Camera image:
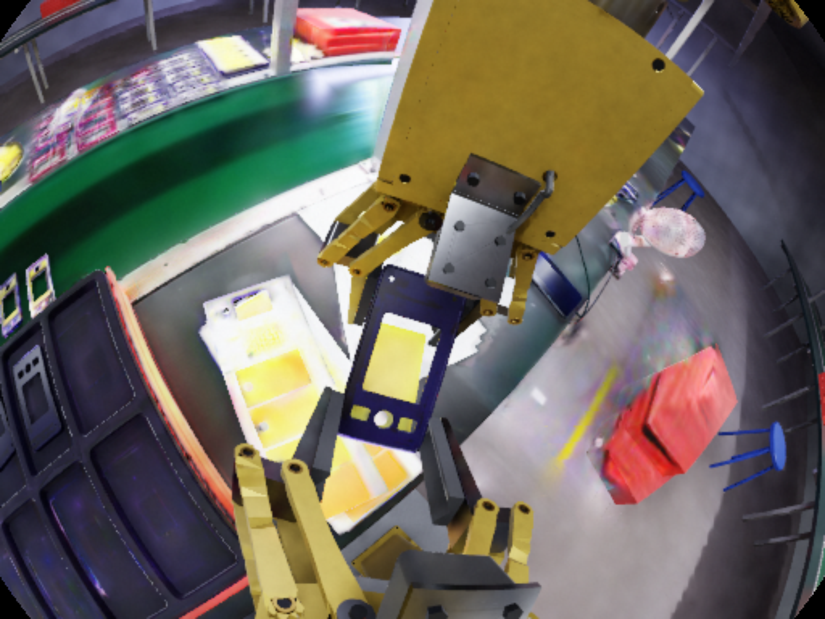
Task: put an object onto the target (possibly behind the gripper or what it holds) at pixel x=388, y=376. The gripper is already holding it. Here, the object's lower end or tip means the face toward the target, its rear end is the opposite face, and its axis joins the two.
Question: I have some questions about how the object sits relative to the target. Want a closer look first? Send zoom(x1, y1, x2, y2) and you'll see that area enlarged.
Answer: zoom(250, 180, 590, 520)
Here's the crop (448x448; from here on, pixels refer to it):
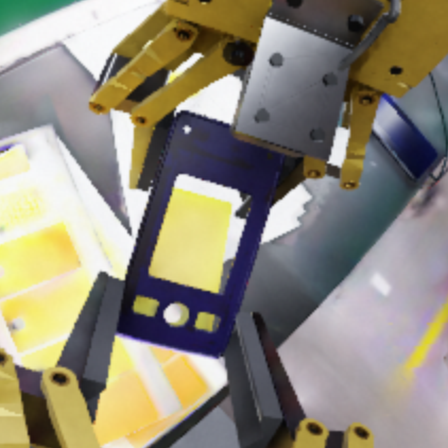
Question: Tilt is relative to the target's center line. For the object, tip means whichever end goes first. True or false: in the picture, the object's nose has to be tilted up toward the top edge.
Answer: False
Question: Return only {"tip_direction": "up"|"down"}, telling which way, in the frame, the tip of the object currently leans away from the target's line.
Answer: {"tip_direction": "up"}
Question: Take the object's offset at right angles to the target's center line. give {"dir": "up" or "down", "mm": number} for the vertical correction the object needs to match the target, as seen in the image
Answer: {"dir": "up", "mm": 2.5}
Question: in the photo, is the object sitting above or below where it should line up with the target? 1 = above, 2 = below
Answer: 2
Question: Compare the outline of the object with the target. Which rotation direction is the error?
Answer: Clockwise
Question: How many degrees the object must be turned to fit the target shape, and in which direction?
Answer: 2° counterclockwise
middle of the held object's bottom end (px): [198, 238]
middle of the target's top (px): [182, 258]
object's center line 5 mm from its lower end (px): [199, 239]
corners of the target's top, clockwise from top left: [157, 181], [233, 202], [210, 340], [123, 321]
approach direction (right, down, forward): [-0.27, 0.45, 0.85]
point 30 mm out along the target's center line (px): [195, 241]
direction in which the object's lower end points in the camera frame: [-0.17, 0.02, 0.99]
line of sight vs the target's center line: 20°
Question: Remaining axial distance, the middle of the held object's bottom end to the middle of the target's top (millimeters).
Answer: Unclear at this size: probably 26 to 51 mm. A closer look would settle it.
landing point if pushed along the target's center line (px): [179, 262]
